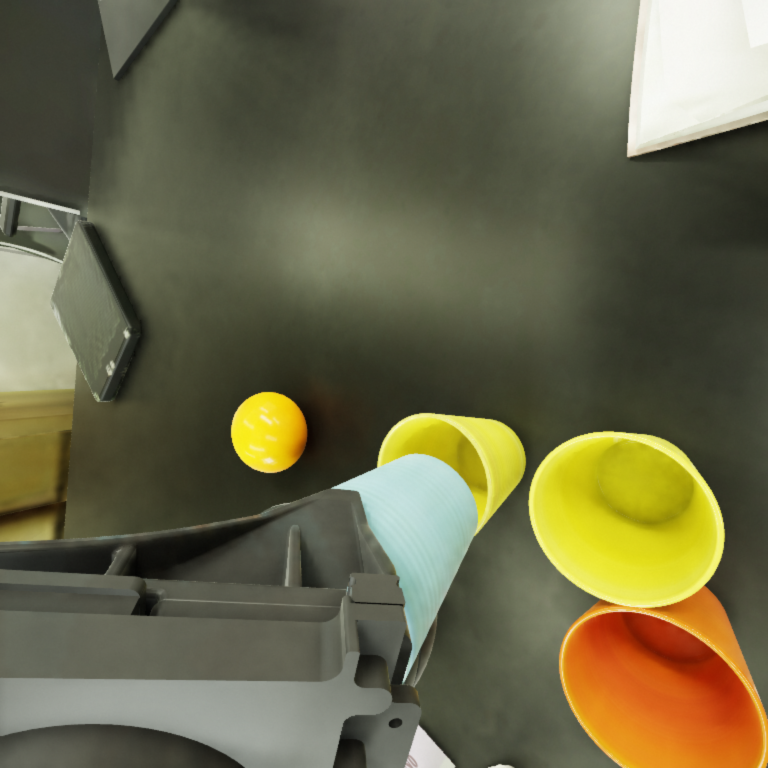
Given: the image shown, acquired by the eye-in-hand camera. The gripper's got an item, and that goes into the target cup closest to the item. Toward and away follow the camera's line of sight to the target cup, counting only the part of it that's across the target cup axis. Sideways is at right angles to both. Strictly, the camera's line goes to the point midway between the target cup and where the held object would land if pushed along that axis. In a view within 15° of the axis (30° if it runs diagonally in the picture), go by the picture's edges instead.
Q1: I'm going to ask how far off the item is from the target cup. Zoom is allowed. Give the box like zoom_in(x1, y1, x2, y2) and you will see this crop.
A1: zoom_in(350, 350, 600, 600)
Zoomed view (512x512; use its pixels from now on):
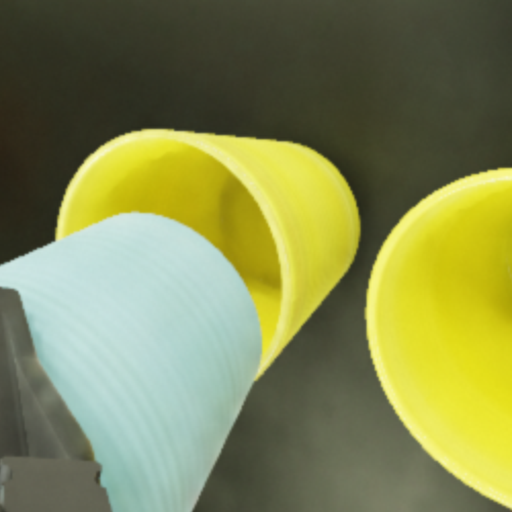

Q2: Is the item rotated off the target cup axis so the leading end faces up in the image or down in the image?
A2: Up

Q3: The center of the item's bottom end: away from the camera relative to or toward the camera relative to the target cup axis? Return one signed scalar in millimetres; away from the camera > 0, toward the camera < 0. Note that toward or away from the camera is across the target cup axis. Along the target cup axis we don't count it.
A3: -11

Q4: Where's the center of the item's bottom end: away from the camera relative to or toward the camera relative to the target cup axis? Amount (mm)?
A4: Toward, 11 mm

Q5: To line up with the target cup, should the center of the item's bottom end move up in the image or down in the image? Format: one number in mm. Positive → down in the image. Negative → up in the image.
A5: -11

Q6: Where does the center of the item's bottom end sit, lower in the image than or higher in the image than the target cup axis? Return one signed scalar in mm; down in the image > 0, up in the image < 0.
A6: 11

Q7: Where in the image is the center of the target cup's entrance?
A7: (162, 266)

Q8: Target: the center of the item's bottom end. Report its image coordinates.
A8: (165, 309)

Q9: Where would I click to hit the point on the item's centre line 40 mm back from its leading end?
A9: (75, 396)

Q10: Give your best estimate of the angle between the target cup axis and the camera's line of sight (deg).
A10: 34.9°

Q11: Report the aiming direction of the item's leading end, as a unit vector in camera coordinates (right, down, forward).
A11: [0.58, -0.28, 0.77]

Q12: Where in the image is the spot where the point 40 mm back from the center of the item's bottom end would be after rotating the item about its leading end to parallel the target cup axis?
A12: (69, 354)

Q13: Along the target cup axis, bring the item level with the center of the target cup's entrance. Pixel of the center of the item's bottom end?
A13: (207, 290)
